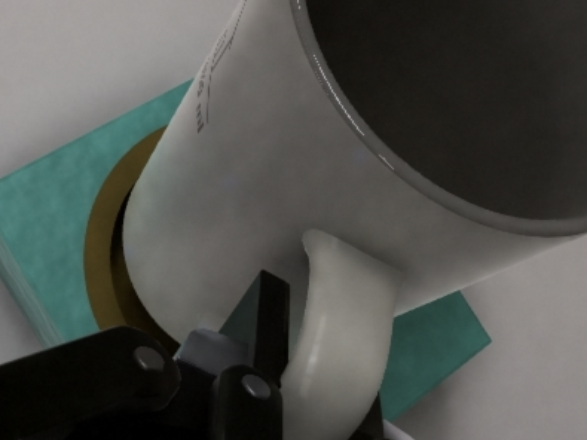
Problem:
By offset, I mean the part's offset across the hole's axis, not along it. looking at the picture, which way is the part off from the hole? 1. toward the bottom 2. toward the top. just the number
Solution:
2

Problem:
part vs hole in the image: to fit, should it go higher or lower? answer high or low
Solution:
low

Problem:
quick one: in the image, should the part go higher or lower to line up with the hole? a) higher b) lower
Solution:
b

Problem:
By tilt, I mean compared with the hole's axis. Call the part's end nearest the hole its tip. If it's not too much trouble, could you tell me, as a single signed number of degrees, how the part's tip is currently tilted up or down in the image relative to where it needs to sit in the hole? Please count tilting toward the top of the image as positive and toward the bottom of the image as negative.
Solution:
-8°

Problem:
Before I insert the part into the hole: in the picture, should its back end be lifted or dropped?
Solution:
Dropped

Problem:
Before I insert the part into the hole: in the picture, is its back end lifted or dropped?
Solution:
Lifted

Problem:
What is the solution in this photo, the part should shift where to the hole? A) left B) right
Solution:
B

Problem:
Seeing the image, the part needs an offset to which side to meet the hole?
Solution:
The right

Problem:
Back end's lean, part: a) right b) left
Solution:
a
